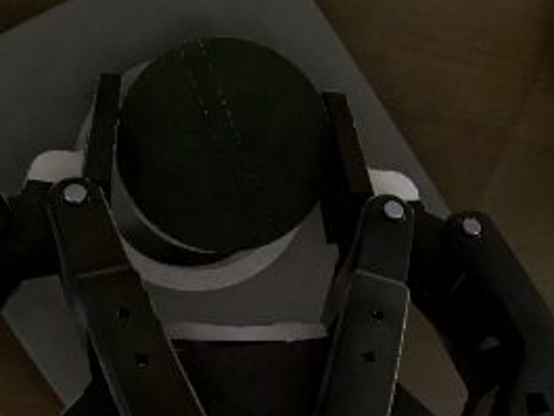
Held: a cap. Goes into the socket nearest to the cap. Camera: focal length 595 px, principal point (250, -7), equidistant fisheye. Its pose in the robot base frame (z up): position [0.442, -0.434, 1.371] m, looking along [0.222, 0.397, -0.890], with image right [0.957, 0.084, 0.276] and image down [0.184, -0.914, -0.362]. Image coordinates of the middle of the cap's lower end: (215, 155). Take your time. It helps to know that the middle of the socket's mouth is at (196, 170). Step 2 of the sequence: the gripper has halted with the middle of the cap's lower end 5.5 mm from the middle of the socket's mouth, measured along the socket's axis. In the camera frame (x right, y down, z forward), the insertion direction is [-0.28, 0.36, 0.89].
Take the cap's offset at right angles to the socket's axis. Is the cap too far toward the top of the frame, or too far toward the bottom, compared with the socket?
Too far toward the top
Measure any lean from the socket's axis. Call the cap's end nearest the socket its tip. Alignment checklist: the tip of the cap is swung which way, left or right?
right
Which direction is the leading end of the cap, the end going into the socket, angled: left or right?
right
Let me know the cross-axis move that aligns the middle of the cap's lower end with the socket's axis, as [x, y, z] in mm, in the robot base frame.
[-3.8, -4.5, 0.0]
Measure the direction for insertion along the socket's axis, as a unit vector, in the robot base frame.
[0.00, 0.00, -1.00]
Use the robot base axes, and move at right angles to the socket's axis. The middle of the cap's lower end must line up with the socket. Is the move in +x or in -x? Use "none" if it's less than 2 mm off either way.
-x
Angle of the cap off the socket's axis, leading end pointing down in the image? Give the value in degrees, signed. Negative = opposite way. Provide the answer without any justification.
3
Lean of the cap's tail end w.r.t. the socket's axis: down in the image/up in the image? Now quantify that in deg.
up, 3 deg
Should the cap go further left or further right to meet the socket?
left
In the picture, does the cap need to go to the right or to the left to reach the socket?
It needs to go to the left.
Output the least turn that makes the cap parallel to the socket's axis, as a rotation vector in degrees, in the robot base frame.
[3, 5, 0]
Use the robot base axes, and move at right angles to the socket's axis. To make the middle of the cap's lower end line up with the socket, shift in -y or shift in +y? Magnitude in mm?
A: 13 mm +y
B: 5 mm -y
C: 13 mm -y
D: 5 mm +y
B
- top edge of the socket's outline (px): (199, 73)
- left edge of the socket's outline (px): (95, 164)
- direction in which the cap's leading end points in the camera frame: [-0.19, 0.42, 0.89]
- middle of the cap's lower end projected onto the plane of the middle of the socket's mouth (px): (211, 157)
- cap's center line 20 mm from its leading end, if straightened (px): (233, 146)
